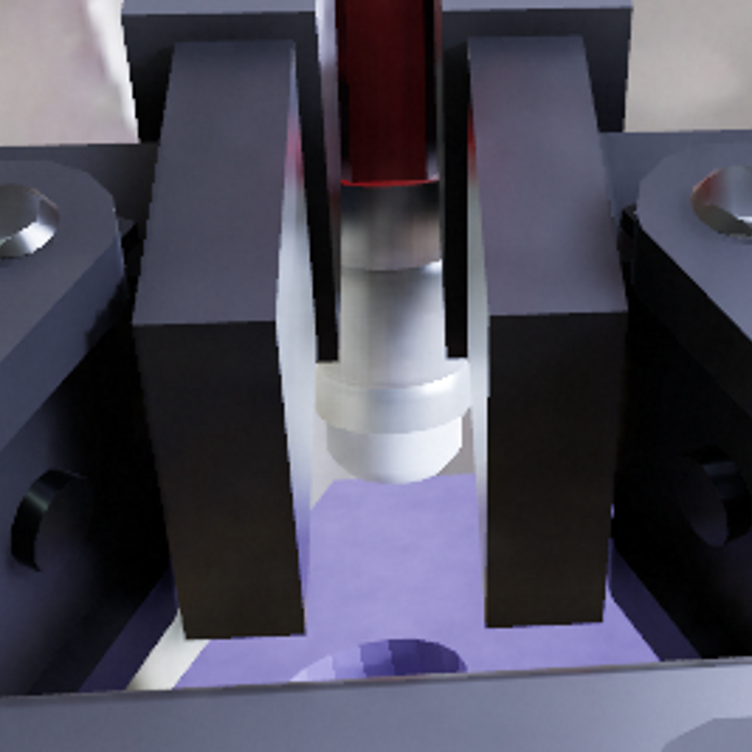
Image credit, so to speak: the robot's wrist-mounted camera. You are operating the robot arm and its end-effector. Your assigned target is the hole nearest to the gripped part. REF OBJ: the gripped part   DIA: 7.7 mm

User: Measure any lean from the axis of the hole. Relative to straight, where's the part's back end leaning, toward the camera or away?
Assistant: It's leaning toward the camera.
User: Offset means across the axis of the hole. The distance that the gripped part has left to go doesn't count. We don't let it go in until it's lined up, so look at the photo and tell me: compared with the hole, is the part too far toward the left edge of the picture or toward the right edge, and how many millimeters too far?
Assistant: Toward the right edge, 3.6 mm
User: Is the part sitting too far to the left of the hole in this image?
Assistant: No
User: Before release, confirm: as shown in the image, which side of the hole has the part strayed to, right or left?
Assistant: Right
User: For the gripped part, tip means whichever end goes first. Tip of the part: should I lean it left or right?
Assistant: Right.
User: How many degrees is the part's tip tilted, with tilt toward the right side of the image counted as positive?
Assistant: -9°
